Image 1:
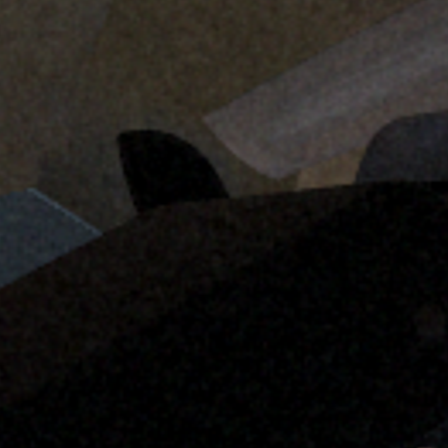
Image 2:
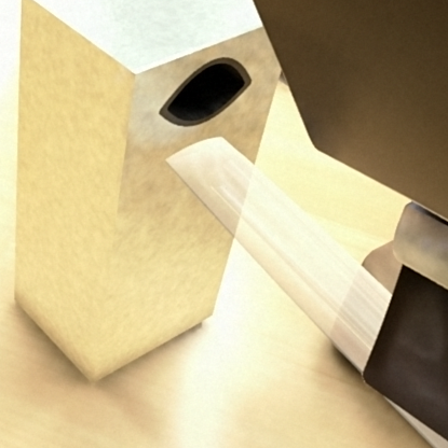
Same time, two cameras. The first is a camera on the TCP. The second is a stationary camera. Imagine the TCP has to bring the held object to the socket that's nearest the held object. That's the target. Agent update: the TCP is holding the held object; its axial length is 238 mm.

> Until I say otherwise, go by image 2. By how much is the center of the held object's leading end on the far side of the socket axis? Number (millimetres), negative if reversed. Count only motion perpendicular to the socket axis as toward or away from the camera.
1.8
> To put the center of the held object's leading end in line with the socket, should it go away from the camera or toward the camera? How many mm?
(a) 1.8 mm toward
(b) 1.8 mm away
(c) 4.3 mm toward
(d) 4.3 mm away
a
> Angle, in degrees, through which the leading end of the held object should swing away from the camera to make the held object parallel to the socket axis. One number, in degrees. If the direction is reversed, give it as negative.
7
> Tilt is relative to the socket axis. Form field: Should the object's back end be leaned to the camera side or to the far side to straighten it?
The back end should be leaned 7° to the camera side.
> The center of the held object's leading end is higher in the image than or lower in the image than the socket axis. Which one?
lower
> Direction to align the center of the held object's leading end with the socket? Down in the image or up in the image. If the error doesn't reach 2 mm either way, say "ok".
up
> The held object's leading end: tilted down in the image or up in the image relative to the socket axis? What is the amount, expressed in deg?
7° up
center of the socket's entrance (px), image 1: [179, 193]
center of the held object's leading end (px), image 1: [240, 150]
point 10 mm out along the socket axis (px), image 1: [237, 178]
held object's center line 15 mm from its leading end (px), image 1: [332, 106]
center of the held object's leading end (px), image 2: [194, 147]
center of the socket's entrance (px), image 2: [207, 92]
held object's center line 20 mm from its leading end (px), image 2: [275, 228]
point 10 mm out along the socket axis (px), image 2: [250, 122]
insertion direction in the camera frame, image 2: [-0.59, -0.61, 0.52]
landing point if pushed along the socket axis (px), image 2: [181, 138]
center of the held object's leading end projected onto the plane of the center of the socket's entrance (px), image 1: [222, 155]
